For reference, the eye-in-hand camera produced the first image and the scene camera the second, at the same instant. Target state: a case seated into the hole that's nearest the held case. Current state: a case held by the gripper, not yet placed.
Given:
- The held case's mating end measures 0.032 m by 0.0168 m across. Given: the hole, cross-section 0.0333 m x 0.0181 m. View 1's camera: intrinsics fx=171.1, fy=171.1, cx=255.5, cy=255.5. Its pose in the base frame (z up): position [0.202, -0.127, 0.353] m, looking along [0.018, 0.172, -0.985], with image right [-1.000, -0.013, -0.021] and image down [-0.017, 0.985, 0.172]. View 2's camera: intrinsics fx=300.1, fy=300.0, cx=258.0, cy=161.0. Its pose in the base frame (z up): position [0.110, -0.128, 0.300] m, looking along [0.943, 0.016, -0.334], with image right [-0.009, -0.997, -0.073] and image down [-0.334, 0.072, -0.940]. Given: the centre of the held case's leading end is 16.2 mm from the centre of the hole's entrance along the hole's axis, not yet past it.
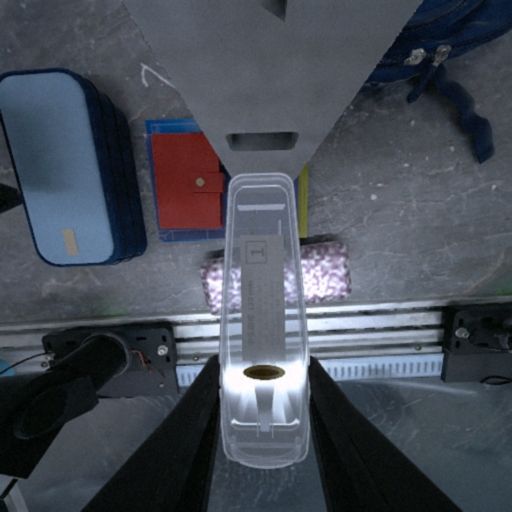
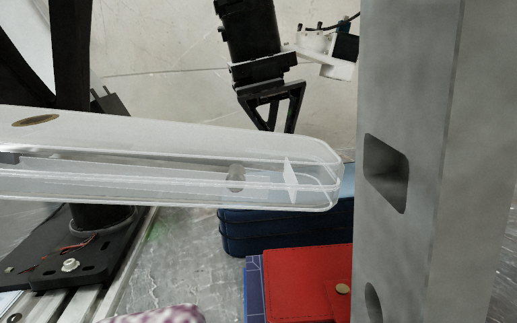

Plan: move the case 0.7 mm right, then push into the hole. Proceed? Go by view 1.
Not yet. Tilt the case's tail end 10° away from the camera, pivoting on its leading end. Then make that move, and slide it straight in.
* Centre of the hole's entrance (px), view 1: (262, 142)
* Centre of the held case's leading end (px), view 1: (260, 178)
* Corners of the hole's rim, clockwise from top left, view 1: (223, 133), (300, 131), (293, 149), (231, 151)
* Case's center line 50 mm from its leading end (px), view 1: (262, 277)
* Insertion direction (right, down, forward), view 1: [-0.01, -0.99, -0.17]
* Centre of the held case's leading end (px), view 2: (331, 171)
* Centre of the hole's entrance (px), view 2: (381, 168)
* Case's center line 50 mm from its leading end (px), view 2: (178, 158)
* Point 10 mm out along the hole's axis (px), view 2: (351, 171)
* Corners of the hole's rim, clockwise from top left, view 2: (364, 130), (410, 158), (404, 218), (362, 175)
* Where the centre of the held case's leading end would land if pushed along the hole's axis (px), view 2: (381, 167)
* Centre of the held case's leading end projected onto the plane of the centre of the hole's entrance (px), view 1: (260, 142)
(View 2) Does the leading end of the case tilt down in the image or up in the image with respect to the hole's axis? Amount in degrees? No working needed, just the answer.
Down, 9°
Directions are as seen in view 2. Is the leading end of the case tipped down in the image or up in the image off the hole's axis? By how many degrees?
Down, 9°
